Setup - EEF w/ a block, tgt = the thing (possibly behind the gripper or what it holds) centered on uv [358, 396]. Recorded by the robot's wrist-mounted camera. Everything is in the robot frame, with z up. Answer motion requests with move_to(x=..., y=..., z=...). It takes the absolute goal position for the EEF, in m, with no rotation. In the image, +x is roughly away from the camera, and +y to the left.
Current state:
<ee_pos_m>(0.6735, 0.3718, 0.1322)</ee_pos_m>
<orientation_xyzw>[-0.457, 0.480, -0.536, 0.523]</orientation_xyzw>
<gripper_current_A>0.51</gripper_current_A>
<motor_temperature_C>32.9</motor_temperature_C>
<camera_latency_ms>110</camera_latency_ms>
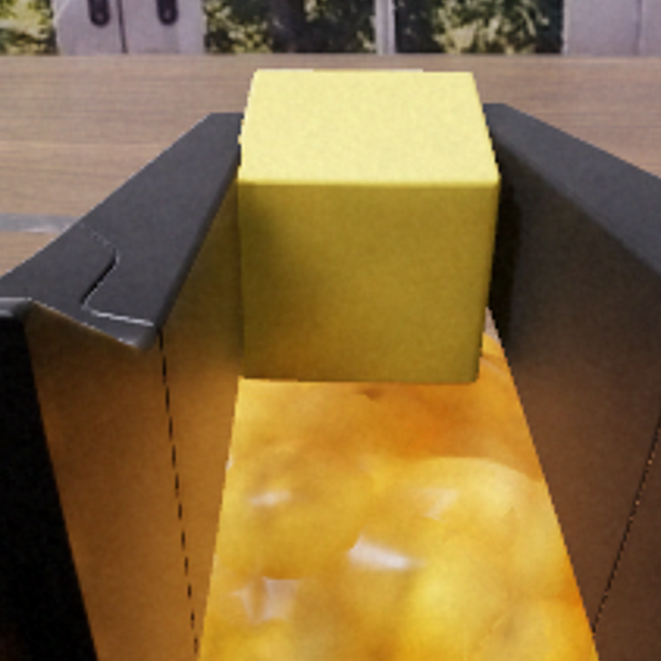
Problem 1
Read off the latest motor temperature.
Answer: 32.9 C

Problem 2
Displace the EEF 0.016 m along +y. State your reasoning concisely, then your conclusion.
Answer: Now at (0.6735, 0.3718, 0.1322)
Move by (0.0000, 0.0160, 0.0000)
x: 0.6735 + 0.0000 = 0.6735
y: 0.3718 + 0.0160 = 0.3878
z: 0.1322 + 0.0000 = 0.1322
So: move_to(x=0.6735, y=0.3878, z=0.1322)
